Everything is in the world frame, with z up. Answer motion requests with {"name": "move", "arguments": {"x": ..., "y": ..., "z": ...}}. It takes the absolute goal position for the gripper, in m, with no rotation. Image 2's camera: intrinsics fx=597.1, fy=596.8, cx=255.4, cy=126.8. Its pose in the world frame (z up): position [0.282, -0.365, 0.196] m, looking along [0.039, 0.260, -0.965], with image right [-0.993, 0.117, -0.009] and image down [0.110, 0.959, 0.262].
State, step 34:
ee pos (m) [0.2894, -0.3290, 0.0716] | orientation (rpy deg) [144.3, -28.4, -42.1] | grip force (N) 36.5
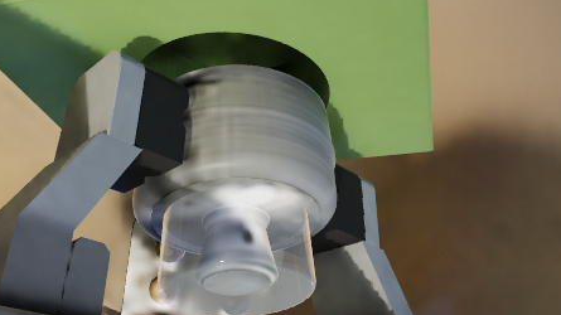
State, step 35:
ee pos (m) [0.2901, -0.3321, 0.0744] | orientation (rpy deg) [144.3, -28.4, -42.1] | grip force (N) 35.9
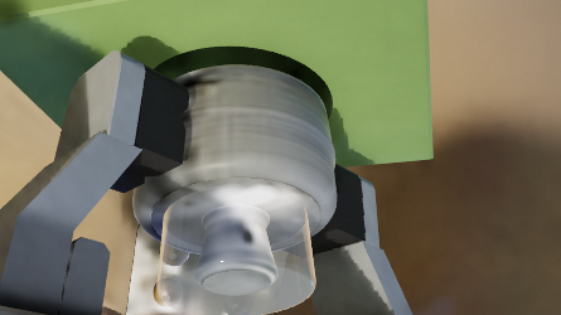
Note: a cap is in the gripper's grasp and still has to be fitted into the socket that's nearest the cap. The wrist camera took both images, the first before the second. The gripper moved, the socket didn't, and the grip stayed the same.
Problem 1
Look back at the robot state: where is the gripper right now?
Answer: [0.2901, -0.3321, 0.0744]
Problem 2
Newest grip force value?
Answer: 35.9 N
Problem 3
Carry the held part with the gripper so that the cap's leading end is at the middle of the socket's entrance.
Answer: {"name": "move", "arguments": {"x": 0.2894, "y": -0.3348, "z": 0.0706}}
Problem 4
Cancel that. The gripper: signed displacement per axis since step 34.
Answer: [0.0007, -0.0031, 0.0028]
